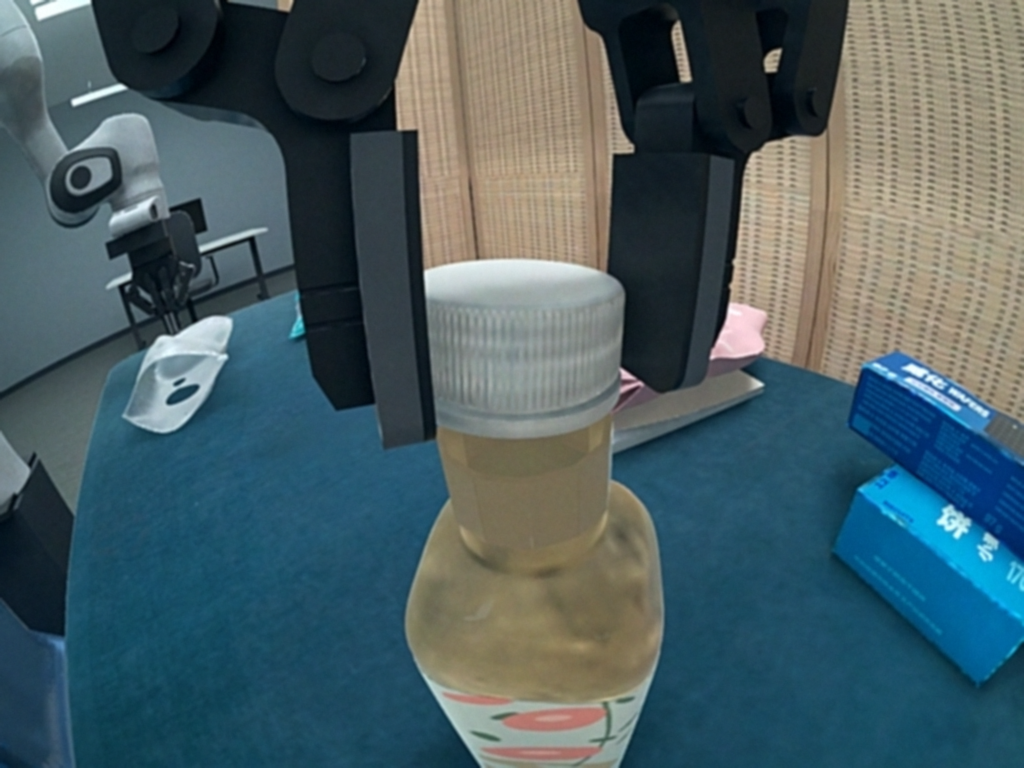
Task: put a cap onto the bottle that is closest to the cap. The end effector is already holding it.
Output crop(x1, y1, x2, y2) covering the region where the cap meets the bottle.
crop(370, 230, 680, 540)
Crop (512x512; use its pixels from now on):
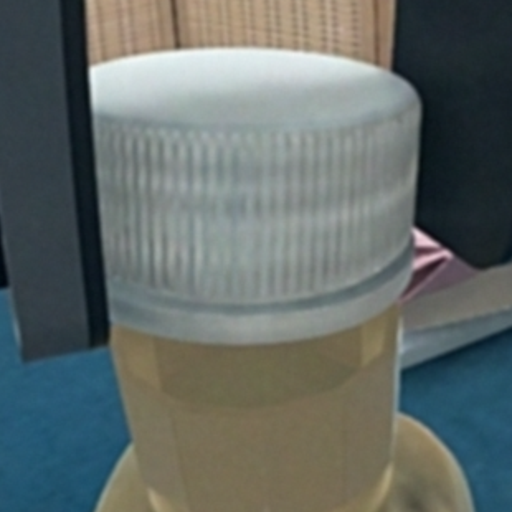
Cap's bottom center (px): (236, 249)
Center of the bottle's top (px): (253, 321)
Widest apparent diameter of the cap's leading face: 352 px
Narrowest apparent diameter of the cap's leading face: 159 px
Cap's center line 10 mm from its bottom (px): (236, 161)
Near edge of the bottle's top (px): (264, 419)
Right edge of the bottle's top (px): (400, 306)
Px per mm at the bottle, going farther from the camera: 5.1
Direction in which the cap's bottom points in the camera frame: [0.00, 0.90, 0.44]

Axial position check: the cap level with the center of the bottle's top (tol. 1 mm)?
No
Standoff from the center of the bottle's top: 7 mm
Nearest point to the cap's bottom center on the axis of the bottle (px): (248, 262)
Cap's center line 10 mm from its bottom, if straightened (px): (227, 163)
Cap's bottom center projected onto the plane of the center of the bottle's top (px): (242, 308)

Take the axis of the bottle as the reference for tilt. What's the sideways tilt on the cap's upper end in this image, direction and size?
Right, 6°

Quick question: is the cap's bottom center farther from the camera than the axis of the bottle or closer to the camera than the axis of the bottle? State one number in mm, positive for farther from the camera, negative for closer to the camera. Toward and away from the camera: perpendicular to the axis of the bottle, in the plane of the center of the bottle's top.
3

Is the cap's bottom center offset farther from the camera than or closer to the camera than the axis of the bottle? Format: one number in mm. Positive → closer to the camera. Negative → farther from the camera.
-3

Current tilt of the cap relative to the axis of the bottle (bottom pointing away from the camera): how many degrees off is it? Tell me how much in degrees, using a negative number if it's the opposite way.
-2

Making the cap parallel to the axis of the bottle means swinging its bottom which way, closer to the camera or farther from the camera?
Farther
